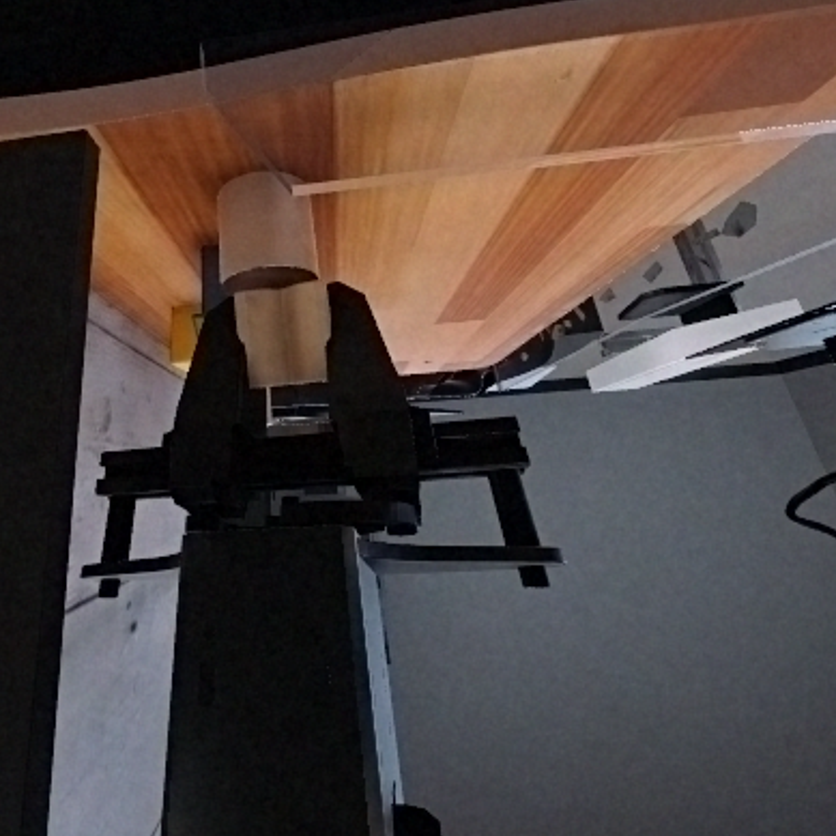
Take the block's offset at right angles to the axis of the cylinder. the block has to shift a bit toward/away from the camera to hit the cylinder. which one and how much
away, 4 mm
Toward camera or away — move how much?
4 mm away from the camera.
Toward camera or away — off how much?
4 mm toward the camera.
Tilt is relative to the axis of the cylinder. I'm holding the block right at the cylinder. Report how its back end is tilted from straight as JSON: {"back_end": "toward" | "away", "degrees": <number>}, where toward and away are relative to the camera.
{"back_end": "away", "degrees": 10}
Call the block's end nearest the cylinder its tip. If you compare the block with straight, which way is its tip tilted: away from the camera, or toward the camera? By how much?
Toward the camera, 10 degrees
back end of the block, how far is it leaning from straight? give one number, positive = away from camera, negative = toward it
+10°
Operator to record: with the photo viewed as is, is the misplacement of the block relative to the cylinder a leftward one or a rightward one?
Rightward
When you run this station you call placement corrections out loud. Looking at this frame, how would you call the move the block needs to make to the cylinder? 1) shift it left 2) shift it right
1
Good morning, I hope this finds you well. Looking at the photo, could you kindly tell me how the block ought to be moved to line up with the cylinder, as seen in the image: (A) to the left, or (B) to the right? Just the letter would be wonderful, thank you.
A
